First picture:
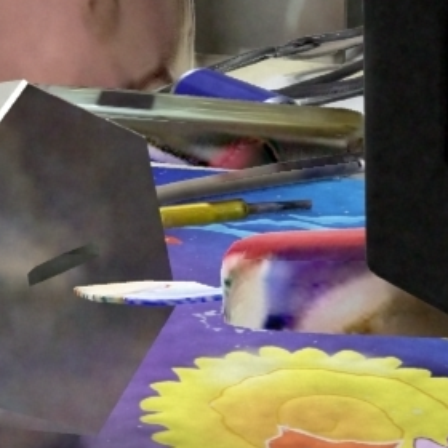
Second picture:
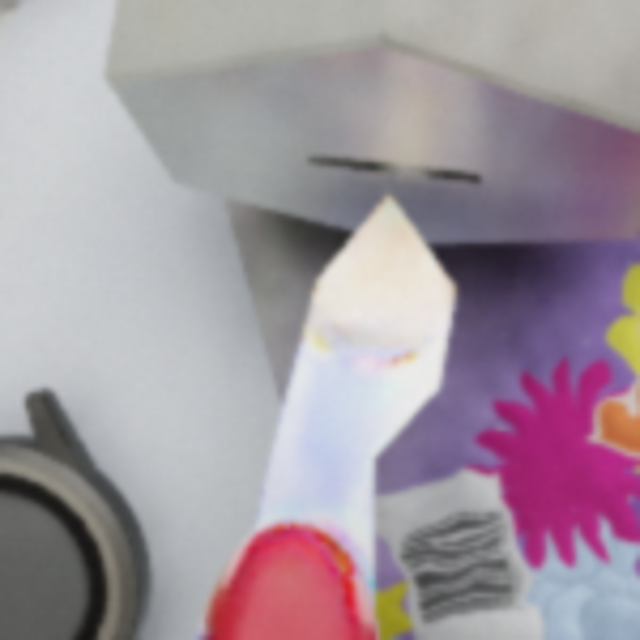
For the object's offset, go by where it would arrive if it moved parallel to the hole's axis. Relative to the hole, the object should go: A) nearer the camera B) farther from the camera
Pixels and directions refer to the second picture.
A
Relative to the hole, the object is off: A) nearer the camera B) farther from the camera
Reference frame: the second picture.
B
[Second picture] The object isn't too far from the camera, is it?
Yes, it is.
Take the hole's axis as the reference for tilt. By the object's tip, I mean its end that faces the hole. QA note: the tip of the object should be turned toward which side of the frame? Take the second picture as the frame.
Right
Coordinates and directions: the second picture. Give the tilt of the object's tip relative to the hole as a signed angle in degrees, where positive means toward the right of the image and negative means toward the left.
-4°
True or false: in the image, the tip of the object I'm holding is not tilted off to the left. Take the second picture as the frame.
False
